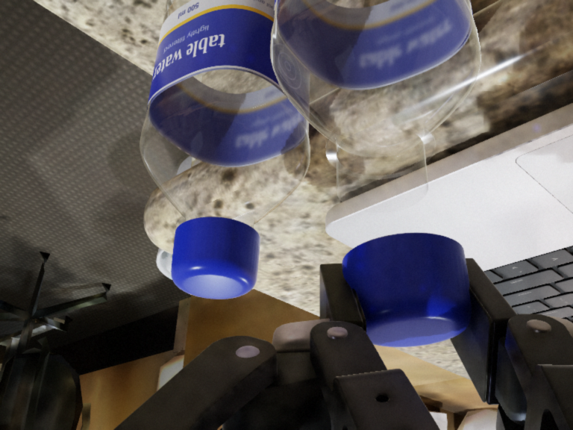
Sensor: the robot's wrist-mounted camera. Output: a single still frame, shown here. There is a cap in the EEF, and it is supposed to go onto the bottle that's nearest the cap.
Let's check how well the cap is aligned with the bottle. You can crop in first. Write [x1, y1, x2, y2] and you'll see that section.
[240, 70, 560, 390]
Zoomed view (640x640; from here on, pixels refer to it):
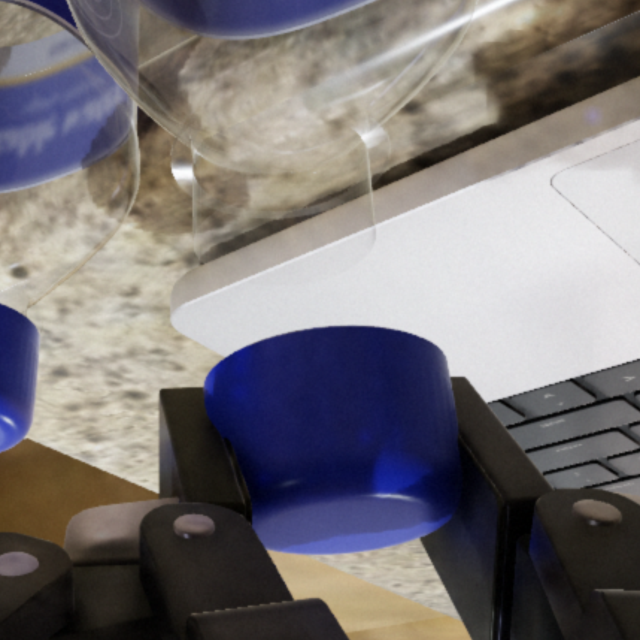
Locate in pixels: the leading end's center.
[323, 377]
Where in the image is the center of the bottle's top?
[283, 241]
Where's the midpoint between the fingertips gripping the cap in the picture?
[311, 447]
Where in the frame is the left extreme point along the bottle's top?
[192, 247]
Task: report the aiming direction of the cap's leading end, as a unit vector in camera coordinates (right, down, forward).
[-0.03, -0.88, 0.47]
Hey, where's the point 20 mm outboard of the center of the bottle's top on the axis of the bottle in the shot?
[290, 371]
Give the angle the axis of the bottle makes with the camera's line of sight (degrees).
59 degrees
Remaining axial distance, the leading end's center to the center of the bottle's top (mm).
22.1 mm
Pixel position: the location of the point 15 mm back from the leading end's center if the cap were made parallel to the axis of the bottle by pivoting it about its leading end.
[331, 487]
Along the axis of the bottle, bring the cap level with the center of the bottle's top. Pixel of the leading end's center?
[313, 231]
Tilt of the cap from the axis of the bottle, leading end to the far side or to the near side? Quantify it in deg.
near side, 1 degree
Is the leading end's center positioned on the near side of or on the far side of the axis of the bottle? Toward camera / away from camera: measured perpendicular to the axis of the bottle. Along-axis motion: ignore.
near side
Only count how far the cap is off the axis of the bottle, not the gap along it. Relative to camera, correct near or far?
Far
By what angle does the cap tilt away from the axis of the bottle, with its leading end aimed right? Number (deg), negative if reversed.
-3
